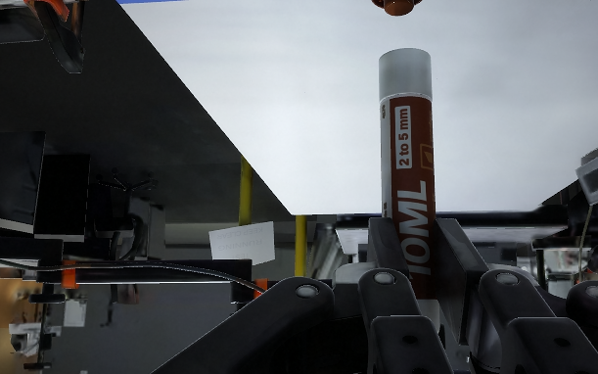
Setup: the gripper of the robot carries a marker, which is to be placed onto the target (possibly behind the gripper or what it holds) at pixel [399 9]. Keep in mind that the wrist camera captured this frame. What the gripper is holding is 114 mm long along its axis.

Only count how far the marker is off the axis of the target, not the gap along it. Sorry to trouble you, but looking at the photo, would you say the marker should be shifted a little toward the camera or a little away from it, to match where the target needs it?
toward
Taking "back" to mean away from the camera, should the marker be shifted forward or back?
forward
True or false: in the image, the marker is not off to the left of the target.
True
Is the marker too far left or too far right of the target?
right
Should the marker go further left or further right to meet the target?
left
